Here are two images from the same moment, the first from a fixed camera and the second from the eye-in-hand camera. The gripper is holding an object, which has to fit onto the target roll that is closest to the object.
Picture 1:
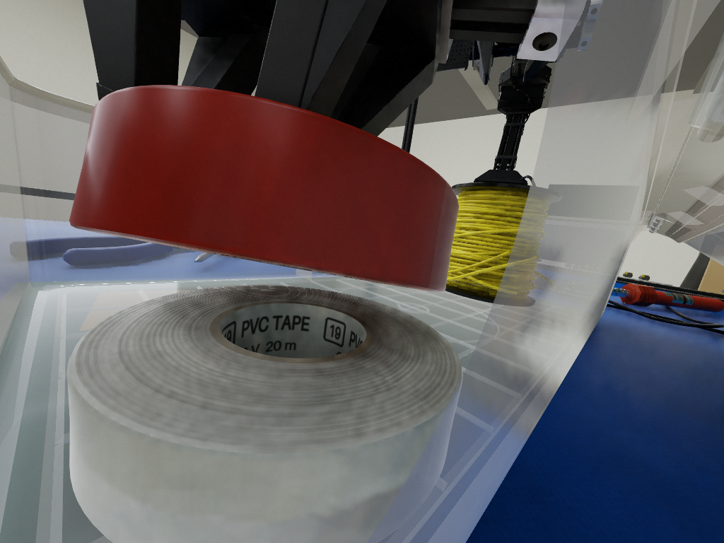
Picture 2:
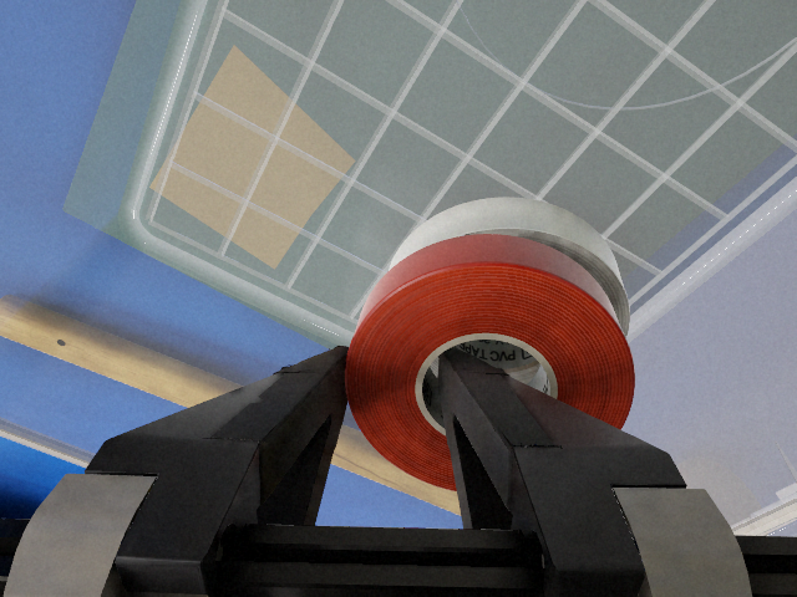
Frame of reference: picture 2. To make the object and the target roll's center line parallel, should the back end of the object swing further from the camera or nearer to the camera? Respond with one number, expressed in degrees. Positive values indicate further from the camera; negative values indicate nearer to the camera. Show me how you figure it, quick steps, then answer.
Leading end at (484, 353)
10 mm back along its center line: (484, 374)
If it were straight, that would be at (484, 380)
The difference has a component of 5.1 px nearer to the camera
At about 2.58 px/mm, that's 5.1 / 2.58 = 2.0 mm
Its back end leans asin(2.0 / 10) = 12° that way, so its leading end points further from the camera
So: +12
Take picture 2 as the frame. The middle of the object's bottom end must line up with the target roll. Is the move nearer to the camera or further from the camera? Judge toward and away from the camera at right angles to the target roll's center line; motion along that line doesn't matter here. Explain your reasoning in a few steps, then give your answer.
Picture 2: leading end at (484, 353), target roll at (501, 332)
Picture 1: leading end at (287, 266), target roll at (297, 324)
Let g be the gap along the axis, d the offset away from picture 2's camera, and s the offset to the right in picture 2
s ≈ -5.2 mm
In picture 2 it looks 5.8 mm out along the axis: 0.68 g + 0.73 d + 0.02 s = 5.8
In picture 1 it looks 13.2 mm out along the axis: 0.93 g - 0.35 d - 0.11 s = 13.2
Solving: g = 12.3 mm, d = -3.4 mm
So: further
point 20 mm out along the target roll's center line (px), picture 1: (307, 237)
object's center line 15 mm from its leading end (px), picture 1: (298, 204)
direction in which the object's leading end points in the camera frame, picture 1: [-0.17, 0.98, -0.03]
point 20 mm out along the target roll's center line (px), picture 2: (504, 382)
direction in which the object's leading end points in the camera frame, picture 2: [0.11, -0.47, 0.87]
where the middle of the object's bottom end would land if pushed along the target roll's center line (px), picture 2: (483, 323)
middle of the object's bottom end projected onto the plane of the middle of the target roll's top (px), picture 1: (282, 316)
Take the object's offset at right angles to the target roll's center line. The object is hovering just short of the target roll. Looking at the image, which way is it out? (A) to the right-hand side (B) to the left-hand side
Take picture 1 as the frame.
B
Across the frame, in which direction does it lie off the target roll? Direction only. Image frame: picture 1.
left
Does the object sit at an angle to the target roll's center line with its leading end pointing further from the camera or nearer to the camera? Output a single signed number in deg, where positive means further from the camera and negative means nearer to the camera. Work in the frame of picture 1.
-11
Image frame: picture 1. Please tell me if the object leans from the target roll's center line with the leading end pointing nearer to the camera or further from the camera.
nearer
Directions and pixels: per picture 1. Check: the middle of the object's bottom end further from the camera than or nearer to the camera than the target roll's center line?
further
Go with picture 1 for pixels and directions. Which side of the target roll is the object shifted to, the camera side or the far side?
The far side, 5.0 mm.
